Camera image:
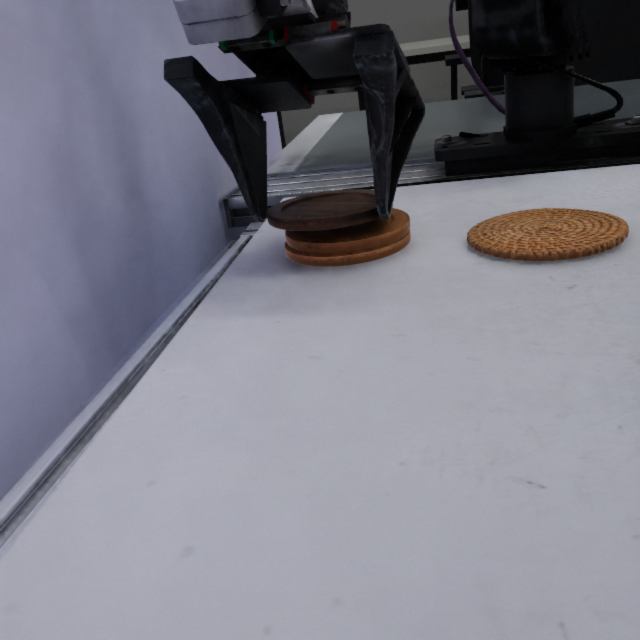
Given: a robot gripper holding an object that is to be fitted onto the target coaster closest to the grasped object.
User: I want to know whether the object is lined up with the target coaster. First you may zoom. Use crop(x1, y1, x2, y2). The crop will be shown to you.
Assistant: crop(170, 100, 410, 340)
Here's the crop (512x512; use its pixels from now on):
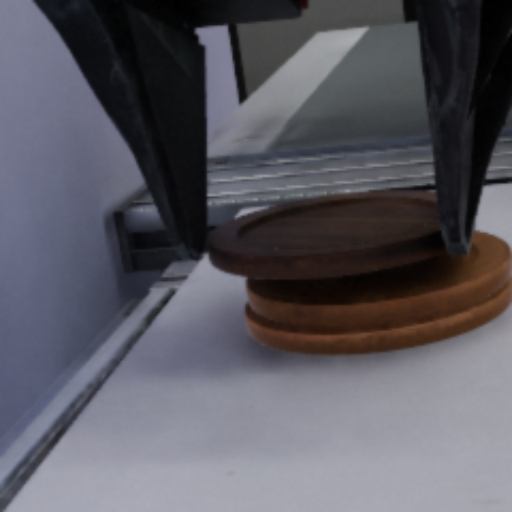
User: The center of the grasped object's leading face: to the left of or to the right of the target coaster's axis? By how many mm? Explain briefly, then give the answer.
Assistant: Leading end at (342, 242), target coaster at (376, 262)
Gap along the axis ≈ 7.8 mm
Pushed straight on, it lands at (344, 265)
Its miss has a component of 31.9 px to the left
Scale that way ≈ 2.94 px/mm
Offset = 31.9 / 2.94 = 10.9 mm
=> 10.9 mm left
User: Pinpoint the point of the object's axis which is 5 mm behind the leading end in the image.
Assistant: (340, 228)
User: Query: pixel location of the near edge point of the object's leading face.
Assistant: (344, 276)
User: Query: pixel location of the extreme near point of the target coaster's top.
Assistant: (383, 301)
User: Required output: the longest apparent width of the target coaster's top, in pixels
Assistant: 267
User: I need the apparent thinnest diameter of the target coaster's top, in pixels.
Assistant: 72
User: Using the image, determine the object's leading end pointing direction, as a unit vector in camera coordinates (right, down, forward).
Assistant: [0.12, 0.92, 0.37]
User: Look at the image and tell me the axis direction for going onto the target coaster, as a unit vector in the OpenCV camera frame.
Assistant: [0.13, 0.91, 0.39]
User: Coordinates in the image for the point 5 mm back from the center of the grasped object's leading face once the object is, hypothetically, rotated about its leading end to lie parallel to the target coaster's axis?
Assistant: (340, 228)
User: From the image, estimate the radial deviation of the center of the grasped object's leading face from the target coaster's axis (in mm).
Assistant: 11.2
